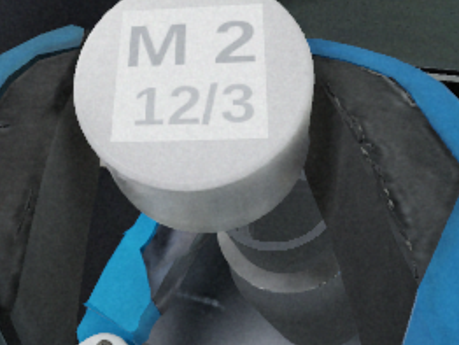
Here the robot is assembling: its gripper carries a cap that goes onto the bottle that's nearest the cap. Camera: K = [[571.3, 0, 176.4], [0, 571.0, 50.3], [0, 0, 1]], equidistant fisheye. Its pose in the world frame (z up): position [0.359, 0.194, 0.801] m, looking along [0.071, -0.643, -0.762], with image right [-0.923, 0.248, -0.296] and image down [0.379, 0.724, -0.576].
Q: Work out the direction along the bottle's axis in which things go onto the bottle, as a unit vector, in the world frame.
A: [0.00, 0.00, -1.00]

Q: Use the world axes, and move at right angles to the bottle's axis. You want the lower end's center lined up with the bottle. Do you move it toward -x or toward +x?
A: -x

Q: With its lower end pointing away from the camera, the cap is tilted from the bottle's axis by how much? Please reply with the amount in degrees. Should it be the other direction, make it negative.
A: 9

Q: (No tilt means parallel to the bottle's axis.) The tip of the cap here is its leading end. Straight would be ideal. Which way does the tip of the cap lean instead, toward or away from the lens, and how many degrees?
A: Away from the lens, 9°

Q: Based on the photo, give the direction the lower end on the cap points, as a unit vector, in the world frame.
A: [0.11, -0.16, -0.98]

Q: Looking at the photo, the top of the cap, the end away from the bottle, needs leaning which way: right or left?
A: left

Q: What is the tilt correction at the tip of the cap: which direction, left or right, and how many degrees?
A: Right, 6°

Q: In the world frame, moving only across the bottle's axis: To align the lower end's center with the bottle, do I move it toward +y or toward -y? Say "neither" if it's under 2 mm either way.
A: neither

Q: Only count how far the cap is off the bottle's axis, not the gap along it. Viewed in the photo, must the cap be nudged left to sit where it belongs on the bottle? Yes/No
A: No

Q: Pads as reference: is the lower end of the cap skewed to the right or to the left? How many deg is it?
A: Right, 2°
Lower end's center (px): (206, 132)
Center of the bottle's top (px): (276, 185)
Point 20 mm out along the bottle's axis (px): (263, 152)
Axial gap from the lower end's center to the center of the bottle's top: 37 mm
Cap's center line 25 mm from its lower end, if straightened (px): (168, 63)
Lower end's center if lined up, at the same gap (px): (249, 117)
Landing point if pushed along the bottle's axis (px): (242, 197)
